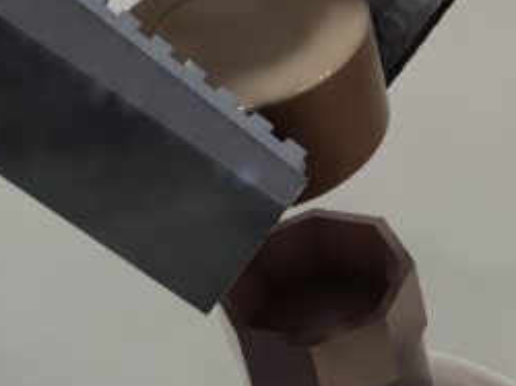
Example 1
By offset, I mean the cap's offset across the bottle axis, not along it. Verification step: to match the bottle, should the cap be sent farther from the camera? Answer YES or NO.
NO

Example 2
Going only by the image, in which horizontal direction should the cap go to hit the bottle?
Rightward
